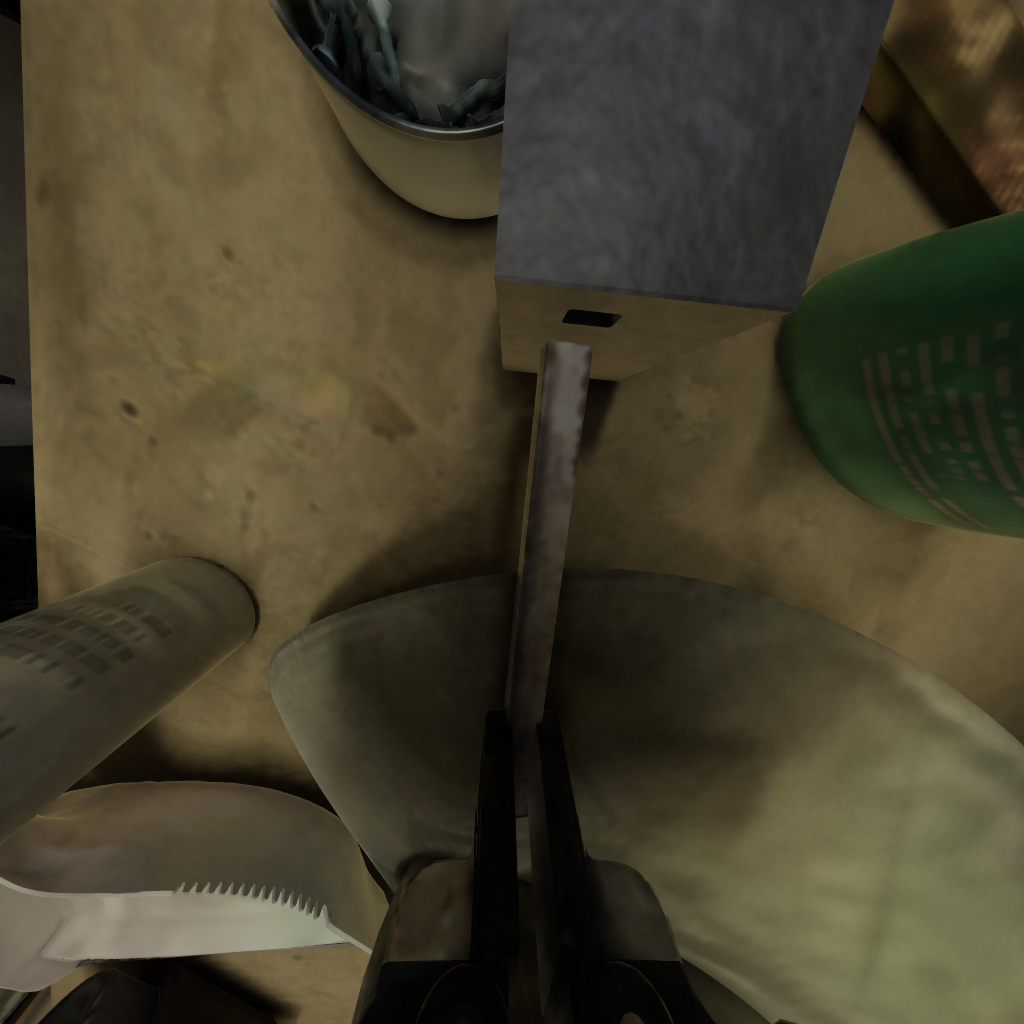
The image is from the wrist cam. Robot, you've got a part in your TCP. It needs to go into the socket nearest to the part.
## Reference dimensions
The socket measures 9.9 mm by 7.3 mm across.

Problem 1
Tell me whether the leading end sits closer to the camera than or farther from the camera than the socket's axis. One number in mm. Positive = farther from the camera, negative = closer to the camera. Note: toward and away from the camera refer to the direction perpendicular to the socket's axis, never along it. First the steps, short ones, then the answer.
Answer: Leading end at [566, 346], socket at [590, 319]
Gap along the axis ≈ 5.2 mm
Pushed straight in, it lands at [570, 315]
Its miss has a component of 3.2 px closer to the camera
Scale that way ≈ 1.97 px/mm
Offset = 3.2 / 1.97 = 1.6 mm
Answer: -1.6
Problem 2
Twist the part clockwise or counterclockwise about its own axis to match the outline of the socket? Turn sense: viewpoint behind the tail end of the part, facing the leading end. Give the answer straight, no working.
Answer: counterclockwise
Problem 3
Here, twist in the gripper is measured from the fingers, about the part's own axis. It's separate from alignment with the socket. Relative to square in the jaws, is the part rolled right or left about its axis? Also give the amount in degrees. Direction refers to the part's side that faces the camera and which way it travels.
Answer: right, 6 degrees
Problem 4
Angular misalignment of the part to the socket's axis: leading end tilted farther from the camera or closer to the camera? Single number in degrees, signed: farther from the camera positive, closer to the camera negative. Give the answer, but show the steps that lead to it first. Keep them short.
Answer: Leading end at [566, 346]
50 mm back along its center line: [537, 588]
If it were straight, that would be at [536, 582]
The difference has a component of 6.1 px closer to the camera
At about 2.19 px/mm, that's 6.1 / 2.19 = 2.8 mm
Its tail end leans asin(2.8 / 50) = 3° that way, so its leading end points farther from the camera
Answer: 3
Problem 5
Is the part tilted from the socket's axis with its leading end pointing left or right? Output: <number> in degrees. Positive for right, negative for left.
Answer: 0
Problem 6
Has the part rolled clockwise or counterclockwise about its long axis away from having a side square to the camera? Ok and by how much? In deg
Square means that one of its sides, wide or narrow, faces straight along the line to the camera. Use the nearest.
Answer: clockwise, 16 degrees
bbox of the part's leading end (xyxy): [539, 337, 595, 354]
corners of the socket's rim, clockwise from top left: [568, 308], [624, 314], [610, 327], [561, 322]
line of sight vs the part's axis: 73 degrees
